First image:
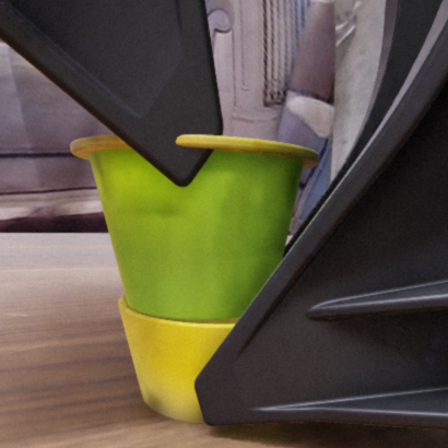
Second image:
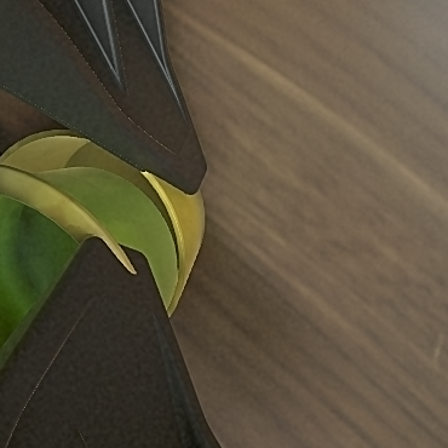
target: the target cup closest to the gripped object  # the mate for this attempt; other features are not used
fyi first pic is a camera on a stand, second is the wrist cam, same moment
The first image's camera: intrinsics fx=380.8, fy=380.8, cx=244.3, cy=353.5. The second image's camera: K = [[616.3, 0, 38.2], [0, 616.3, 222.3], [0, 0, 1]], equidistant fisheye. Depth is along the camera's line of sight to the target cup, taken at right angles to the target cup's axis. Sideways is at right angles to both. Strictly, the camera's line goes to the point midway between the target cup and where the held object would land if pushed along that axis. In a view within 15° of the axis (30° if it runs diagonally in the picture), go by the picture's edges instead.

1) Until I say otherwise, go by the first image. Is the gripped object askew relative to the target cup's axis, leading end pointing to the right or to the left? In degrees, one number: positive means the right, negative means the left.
1
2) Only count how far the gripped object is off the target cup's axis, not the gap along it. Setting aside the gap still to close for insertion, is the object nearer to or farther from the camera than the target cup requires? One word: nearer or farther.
nearer
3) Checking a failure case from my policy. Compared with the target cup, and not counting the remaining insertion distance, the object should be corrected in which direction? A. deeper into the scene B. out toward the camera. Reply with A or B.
A
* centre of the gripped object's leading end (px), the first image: [201, 299]
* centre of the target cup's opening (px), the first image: [214, 299]
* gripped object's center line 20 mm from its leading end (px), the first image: [200, 222]
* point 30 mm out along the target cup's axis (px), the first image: [216, 183]
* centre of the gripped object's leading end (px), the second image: [91, 255]
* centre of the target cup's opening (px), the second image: [72, 248]
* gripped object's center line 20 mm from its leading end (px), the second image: [43, 292]
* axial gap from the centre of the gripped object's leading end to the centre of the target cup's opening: 0.7 mm
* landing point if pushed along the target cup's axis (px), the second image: [93, 254]
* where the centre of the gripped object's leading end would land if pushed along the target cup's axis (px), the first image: [201, 302]
